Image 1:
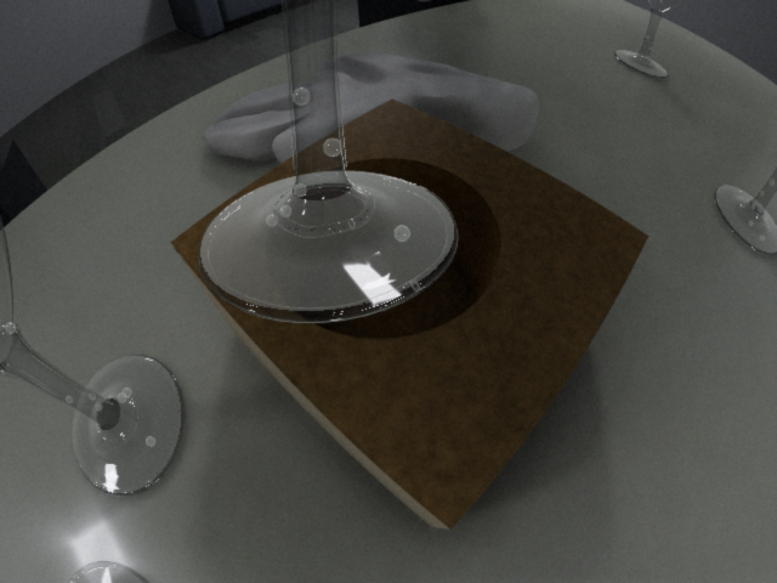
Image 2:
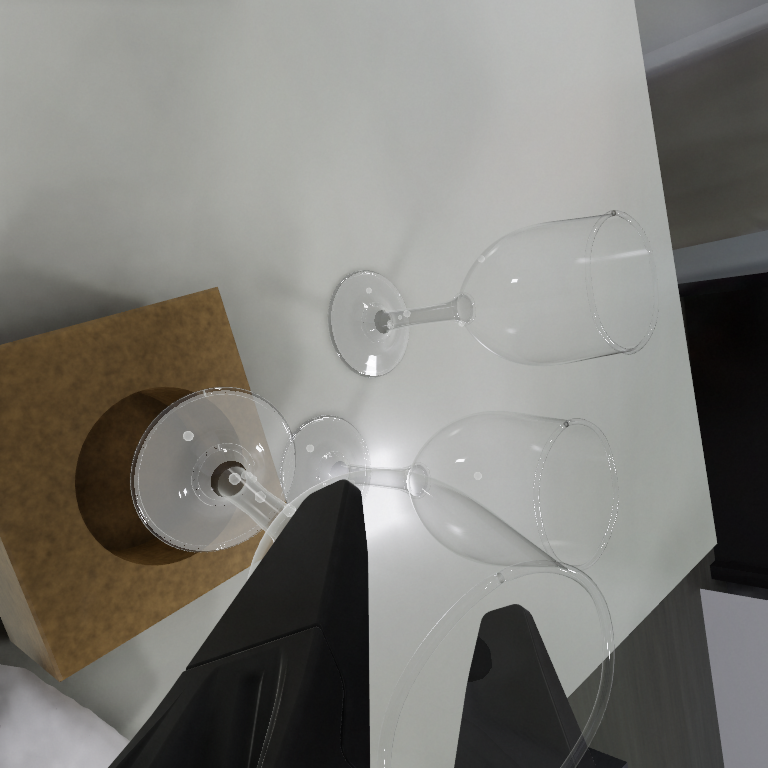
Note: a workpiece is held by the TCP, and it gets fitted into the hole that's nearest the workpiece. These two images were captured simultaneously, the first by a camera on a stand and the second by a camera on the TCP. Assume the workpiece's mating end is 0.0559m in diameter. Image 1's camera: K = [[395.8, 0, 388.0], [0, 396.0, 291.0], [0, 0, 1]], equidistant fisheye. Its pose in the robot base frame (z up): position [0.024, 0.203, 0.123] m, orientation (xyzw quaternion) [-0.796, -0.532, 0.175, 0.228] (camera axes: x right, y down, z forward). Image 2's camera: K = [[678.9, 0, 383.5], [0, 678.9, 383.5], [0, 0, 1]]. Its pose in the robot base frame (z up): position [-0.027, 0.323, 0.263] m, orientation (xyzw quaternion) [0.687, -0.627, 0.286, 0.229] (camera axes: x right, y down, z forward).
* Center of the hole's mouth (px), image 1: (382, 230)
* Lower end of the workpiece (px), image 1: (326, 233)
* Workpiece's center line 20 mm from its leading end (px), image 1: (318, 145)
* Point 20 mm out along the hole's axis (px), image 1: (377, 165)
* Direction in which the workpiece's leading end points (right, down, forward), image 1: [-0.01, 0.76, 0.65]
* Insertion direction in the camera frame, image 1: [0.04, 0.55, 0.83]
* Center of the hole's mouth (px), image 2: (167, 475)
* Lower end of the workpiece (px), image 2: (217, 469)
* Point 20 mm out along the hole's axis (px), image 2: (196, 478)
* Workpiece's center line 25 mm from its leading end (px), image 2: (245, 493)
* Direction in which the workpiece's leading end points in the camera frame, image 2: [-0.54, -0.18, 0.82]
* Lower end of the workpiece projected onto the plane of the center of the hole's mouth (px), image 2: (205, 468)
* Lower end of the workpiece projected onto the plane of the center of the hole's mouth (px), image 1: (331, 256)

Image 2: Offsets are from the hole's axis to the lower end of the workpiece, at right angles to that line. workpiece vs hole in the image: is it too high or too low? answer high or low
high

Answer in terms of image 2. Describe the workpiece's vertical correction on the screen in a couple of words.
Move it down

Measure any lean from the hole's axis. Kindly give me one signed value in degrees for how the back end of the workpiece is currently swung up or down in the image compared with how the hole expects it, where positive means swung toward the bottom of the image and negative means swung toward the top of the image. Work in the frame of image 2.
+14.5°

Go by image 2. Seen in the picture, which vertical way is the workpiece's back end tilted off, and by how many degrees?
Down, 14.5°

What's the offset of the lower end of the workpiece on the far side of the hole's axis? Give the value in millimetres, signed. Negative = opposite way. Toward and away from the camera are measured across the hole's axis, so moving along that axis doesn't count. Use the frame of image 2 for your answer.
13.2

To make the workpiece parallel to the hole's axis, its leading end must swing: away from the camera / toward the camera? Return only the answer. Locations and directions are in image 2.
Toward

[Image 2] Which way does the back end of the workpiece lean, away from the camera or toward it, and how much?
Toward the camera, 7.3 degrees.

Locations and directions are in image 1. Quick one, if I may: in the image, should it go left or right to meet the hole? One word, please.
right

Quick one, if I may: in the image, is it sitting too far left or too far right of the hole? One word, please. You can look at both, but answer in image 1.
left
